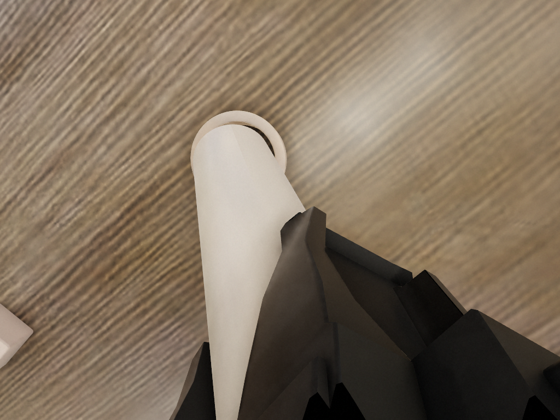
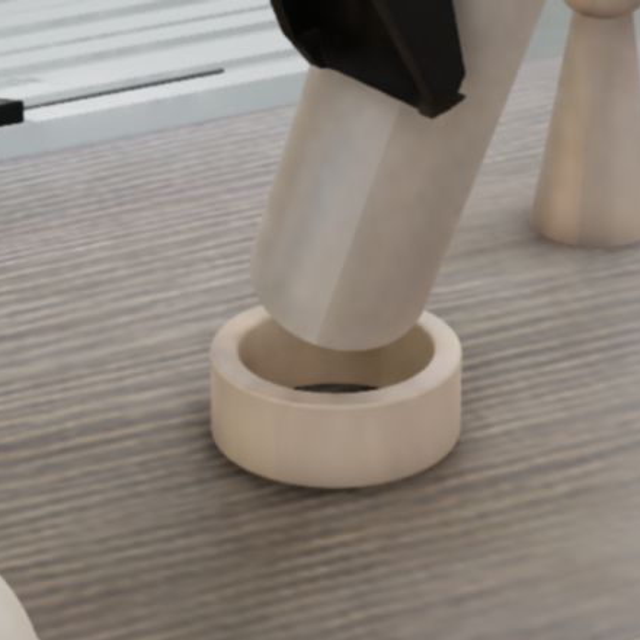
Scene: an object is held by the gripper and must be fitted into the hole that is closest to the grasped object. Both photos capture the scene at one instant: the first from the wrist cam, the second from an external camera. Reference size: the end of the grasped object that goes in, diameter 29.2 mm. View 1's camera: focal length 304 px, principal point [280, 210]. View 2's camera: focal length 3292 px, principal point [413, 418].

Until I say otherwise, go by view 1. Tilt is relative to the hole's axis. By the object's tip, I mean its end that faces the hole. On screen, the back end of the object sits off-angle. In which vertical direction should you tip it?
Up
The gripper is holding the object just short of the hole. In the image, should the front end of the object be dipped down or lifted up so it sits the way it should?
down
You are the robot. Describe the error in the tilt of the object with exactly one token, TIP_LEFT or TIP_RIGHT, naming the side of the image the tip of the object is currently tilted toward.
TIP_LEFT
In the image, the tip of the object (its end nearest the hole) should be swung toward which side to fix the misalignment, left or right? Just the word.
right
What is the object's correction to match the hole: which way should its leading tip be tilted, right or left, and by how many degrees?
Right, 17.8 degrees
